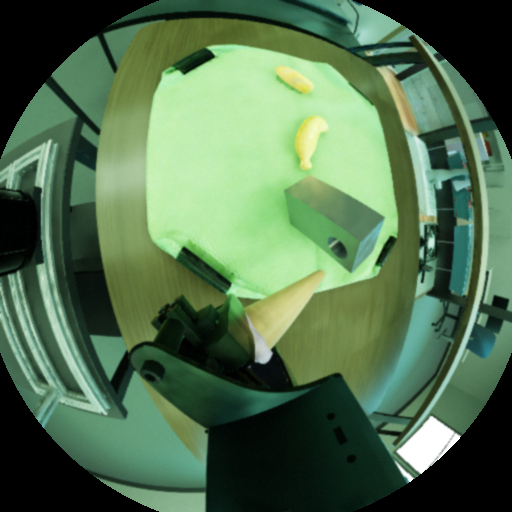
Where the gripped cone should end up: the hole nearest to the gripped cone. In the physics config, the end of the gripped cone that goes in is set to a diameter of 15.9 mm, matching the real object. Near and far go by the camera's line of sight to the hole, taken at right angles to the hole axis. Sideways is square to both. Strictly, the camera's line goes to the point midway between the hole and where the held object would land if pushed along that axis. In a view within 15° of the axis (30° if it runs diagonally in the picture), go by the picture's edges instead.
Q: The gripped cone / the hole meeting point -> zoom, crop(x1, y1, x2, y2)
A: crop(260, 210, 400, 350)
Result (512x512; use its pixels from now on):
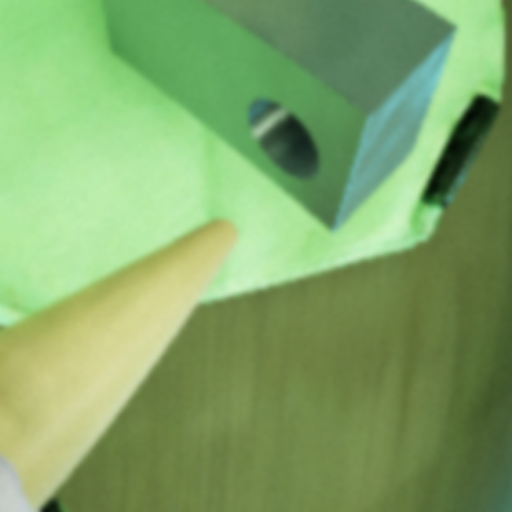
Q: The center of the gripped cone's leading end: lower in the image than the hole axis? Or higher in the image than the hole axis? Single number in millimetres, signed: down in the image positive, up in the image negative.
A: 6
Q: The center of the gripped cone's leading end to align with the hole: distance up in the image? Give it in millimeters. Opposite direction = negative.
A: 6
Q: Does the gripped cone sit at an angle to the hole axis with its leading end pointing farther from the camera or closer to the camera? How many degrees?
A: 3° farther
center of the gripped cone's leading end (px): x=232, y=225
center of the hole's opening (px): x=282, y=139
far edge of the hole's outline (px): x=266, y=155
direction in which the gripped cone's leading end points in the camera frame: [0.79, -0.58, 0.21]
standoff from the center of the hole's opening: 19 mm
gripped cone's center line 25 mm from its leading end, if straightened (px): x=124, y=315
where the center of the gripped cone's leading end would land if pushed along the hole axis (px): x=302, y=162
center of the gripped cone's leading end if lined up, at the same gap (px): x=212, y=201
